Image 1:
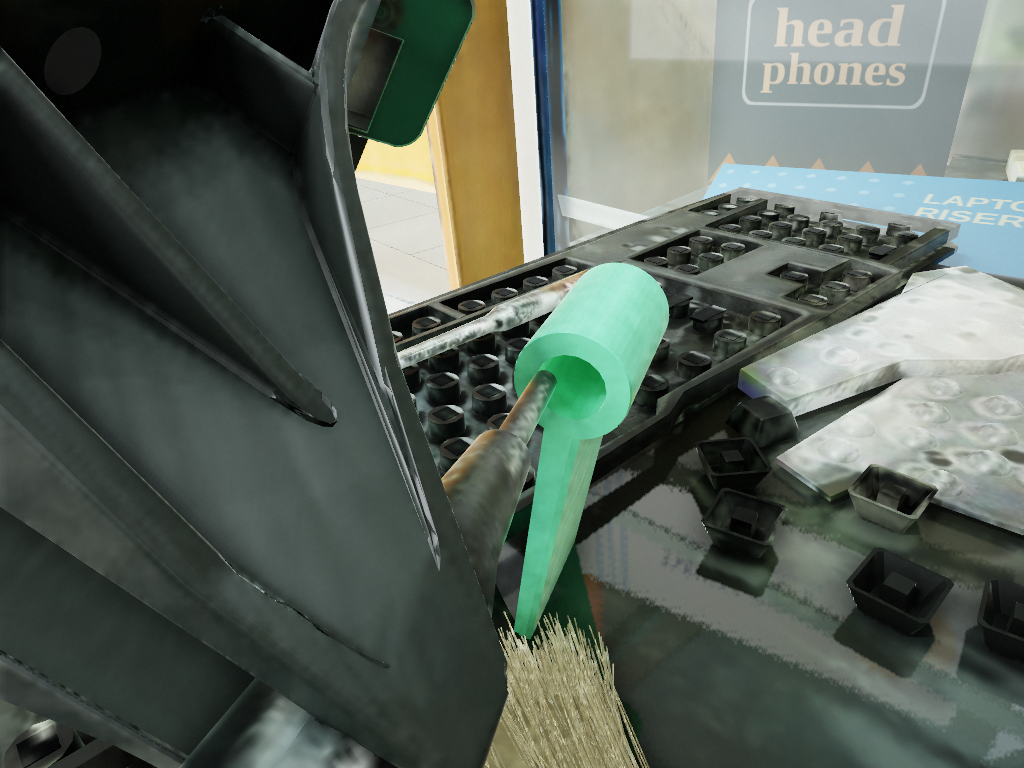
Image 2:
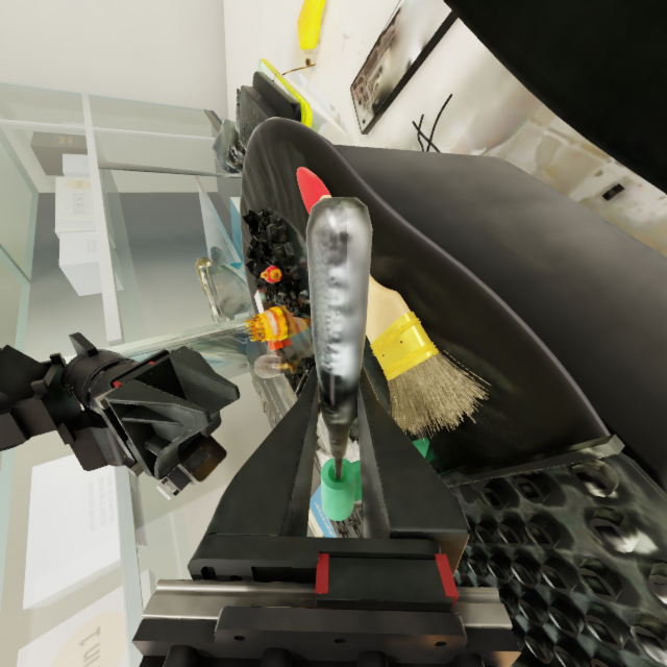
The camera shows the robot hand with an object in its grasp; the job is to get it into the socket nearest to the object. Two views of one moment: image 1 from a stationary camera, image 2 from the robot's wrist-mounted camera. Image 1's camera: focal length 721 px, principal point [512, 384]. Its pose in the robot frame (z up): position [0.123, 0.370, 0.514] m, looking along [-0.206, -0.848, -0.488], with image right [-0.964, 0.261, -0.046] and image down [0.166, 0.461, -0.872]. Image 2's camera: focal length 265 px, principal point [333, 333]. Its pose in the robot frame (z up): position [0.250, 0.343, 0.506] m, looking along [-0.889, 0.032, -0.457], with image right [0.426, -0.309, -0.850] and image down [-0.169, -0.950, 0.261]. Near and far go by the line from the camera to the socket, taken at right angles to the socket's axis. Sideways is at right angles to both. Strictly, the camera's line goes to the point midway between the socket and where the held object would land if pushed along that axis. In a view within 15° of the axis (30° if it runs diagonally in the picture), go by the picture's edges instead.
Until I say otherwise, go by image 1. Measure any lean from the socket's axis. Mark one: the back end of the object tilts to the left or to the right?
right

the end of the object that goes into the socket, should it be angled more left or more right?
right

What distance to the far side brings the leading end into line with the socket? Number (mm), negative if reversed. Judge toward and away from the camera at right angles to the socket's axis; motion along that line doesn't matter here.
0.3

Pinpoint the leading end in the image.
[545, 380]

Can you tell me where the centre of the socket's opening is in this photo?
[570, 388]

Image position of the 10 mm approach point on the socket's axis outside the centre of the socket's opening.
[553, 416]

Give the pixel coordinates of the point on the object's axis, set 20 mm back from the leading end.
[508, 443]

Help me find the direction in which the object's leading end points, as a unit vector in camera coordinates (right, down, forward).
[0.32, -0.49, 0.81]

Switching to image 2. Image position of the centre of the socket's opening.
[338, 472]

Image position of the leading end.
[338, 476]

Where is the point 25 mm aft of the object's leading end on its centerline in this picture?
[338, 448]

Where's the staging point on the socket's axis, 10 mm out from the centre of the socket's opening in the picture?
[338, 462]

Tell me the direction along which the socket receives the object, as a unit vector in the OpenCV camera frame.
[0.00, 0.87, 0.50]

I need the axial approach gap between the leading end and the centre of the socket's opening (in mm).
2.9

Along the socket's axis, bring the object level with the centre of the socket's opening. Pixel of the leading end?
[338, 479]

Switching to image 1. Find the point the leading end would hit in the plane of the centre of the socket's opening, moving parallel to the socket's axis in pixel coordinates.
[550, 373]
